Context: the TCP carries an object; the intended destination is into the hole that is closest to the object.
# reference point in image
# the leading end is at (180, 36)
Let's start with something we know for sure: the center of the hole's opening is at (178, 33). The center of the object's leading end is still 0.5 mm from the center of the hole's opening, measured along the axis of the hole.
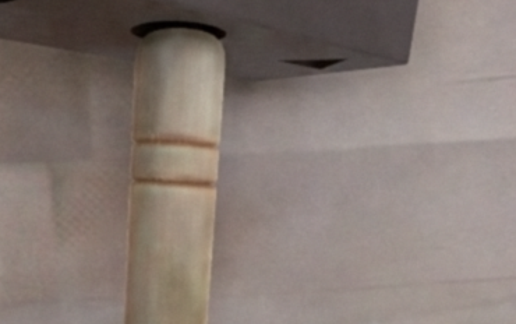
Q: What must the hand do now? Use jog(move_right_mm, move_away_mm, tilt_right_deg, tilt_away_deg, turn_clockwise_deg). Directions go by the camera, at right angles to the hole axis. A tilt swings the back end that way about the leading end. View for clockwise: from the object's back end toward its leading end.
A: jog(-0.5, 0.0, -1, 5, 0)
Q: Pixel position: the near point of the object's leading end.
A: (181, 22)
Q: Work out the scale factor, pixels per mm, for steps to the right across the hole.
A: 5.3
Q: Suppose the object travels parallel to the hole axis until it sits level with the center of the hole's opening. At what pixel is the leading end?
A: (180, 33)
